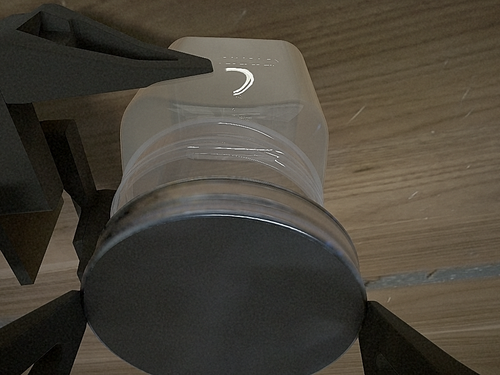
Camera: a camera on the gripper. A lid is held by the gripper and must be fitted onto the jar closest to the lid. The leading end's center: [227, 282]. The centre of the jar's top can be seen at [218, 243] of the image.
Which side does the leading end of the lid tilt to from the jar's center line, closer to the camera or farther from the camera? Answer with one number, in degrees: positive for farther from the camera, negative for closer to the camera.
+2
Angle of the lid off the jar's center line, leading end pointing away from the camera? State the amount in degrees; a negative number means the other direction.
+2
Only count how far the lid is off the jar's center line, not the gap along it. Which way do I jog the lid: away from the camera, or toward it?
toward
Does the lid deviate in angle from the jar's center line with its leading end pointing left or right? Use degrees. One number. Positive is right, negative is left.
+1
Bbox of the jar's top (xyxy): [109, 152, 325, 307]
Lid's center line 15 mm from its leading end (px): [224, 321]
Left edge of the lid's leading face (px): [96, 270]
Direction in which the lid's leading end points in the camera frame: [0.02, -0.57, 0.82]
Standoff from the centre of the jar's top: 16.2 mm
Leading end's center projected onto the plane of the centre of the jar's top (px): [230, 247]
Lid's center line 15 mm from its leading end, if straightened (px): [224, 322]
